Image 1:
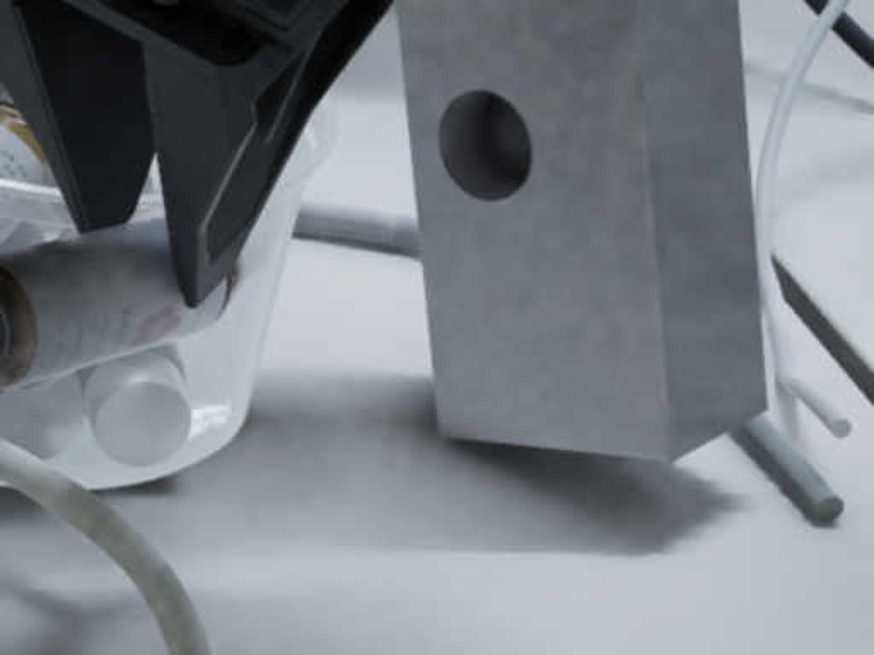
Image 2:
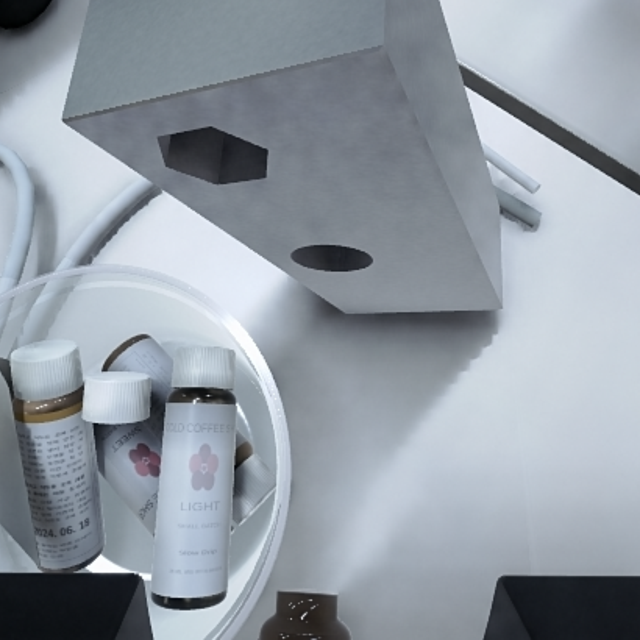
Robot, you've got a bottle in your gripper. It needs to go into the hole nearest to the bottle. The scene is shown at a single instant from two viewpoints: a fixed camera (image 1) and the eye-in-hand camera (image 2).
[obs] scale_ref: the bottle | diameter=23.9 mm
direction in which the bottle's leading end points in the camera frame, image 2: [0.06, -0.92, 0.39]
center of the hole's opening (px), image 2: (331, 259)
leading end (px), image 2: (307, 592)

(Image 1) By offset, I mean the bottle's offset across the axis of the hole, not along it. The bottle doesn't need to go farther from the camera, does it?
No, it doesn't.
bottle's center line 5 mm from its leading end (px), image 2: (306, 614)
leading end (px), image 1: (211, 266)
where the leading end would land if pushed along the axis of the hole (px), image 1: (475, 170)

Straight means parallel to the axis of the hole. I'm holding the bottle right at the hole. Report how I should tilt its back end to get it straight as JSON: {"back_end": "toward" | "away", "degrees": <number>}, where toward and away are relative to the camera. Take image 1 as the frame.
{"back_end": "away", "degrees": 4}

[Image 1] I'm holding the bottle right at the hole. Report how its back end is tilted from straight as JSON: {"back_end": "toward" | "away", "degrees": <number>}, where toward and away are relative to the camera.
{"back_end": "toward", "degrees": 4}

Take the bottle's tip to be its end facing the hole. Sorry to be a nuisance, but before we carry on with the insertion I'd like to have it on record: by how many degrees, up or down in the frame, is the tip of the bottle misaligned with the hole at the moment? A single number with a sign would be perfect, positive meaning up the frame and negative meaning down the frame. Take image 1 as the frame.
-3°

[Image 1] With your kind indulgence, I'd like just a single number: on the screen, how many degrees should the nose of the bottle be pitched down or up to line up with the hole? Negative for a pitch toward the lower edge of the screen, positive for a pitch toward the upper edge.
+3°
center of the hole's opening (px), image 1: (484, 145)
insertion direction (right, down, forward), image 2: [0.08, -0.95, 0.31]
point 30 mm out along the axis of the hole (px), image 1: (402, 174)
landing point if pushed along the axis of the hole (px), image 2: (329, 265)
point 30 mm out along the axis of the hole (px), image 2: (325, 359)
